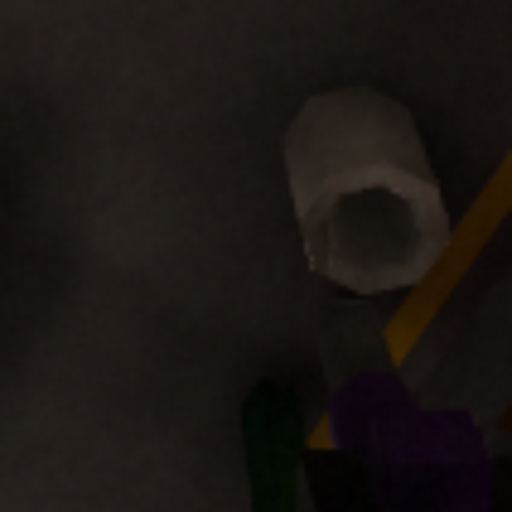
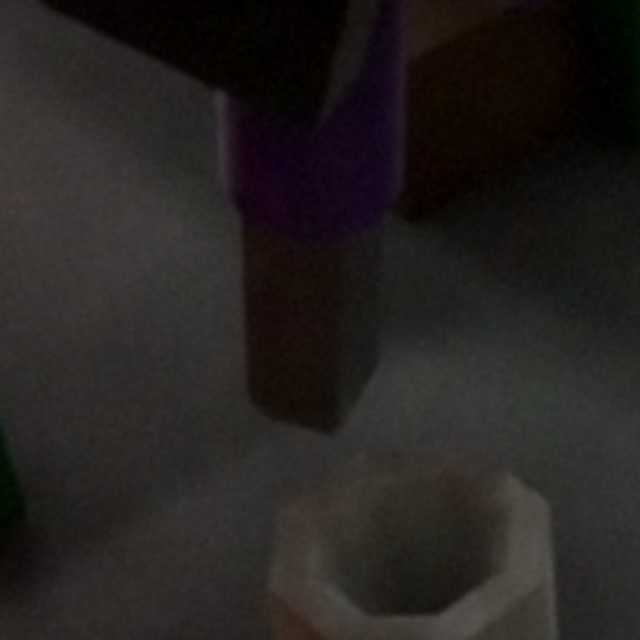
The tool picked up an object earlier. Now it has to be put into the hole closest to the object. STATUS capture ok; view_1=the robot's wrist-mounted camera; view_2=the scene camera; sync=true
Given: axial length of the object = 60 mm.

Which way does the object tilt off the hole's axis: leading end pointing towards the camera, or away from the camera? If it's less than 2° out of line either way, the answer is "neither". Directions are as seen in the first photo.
away
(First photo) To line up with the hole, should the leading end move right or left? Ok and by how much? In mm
right, 8.3 mm
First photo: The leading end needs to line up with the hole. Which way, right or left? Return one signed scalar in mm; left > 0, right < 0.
-8.3
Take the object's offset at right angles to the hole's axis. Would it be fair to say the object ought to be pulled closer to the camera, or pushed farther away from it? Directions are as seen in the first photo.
pulled
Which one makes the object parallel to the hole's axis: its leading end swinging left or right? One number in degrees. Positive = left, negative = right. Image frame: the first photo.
-3
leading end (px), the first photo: (342, 317)
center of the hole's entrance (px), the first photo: (375, 230)
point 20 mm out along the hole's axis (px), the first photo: (400, 314)
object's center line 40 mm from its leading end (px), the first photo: (397, 491)
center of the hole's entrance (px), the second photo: (410, 543)
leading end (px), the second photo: (314, 405)
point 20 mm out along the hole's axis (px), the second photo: (387, 367)
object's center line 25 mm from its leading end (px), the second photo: (312, 177)
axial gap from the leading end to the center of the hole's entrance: 7.9 mm
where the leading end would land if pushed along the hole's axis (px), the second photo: (326, 471)
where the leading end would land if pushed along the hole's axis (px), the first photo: (334, 284)
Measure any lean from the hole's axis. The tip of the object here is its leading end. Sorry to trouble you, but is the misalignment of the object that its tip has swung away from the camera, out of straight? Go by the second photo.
Yes
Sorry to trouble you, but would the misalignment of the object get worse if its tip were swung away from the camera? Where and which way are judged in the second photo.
Yes
